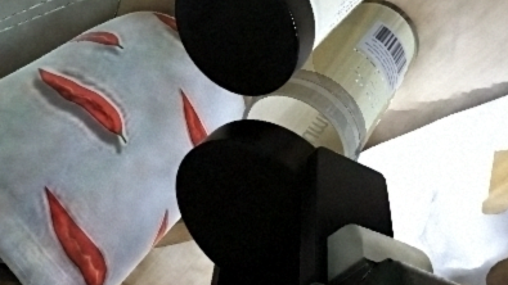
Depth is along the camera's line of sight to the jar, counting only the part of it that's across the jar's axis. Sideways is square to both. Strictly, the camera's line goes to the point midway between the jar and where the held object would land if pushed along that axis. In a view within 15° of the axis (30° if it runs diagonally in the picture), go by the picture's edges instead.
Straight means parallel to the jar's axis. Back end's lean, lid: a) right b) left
b

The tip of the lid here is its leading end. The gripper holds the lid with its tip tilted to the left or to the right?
The tip is tilted to the right.

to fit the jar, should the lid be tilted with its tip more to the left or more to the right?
left

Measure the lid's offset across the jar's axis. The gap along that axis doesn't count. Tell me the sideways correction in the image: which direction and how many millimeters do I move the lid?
Left, 5.4 mm

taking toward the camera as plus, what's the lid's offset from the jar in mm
+19.8 mm

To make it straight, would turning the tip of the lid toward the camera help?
Yes

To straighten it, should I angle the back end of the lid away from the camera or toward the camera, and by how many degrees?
Away from the camera, 7 degrees

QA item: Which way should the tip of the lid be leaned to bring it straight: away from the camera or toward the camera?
The tip should be leaned 7° toward the camera.
